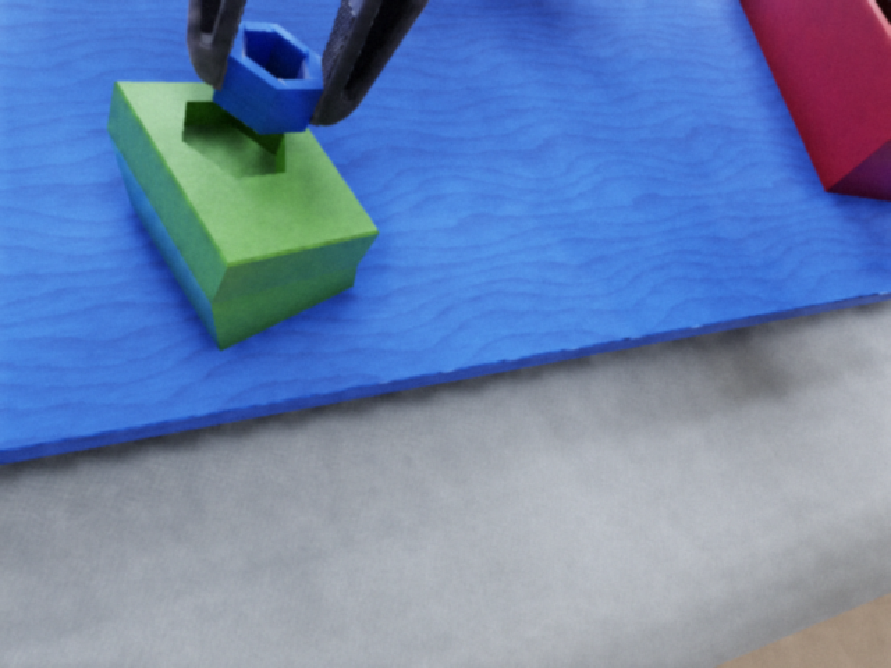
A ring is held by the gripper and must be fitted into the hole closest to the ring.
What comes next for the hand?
Shift the ring 1.9 mm to the left and 6.3 mm nearer to the camera. Then guide it straight in.
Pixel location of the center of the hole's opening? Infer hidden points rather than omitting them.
(236,137)
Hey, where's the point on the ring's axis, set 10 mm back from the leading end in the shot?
(274,62)
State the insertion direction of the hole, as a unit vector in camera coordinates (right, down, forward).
[-0.51, 0.52, 0.69]
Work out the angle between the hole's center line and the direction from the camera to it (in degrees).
51°
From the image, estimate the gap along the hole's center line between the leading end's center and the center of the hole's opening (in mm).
7.1 mm
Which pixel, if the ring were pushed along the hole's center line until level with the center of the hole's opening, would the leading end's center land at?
(251,124)
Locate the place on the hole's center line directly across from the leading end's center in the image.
(245,112)
